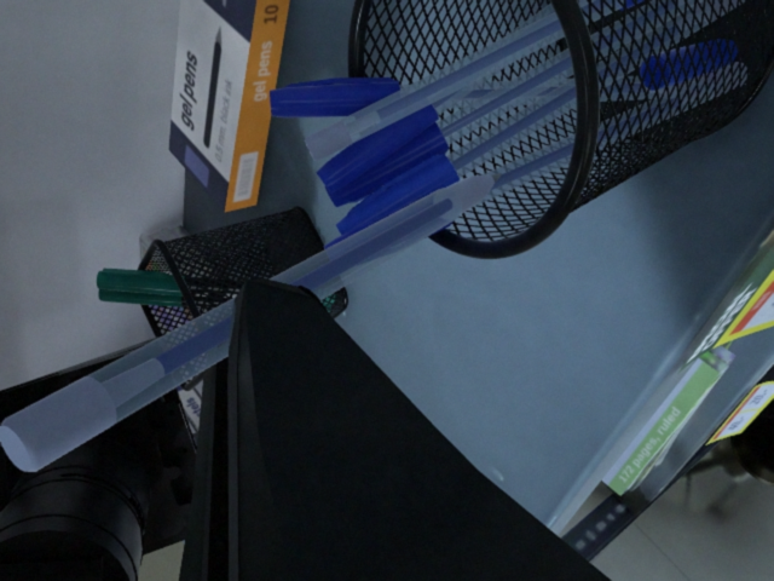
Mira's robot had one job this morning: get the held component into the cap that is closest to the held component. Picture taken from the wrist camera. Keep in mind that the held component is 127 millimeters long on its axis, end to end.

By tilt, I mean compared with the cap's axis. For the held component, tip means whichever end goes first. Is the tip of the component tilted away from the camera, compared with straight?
Yes

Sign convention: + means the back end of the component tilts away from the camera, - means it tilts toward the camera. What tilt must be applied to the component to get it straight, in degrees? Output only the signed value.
+15

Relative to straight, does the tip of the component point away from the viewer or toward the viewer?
away

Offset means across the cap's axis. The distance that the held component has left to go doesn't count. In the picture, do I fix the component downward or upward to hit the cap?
Fix it upward in the picture.

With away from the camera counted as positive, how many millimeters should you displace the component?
-4.2 mm

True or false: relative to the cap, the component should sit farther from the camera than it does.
False

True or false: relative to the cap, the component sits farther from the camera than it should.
True
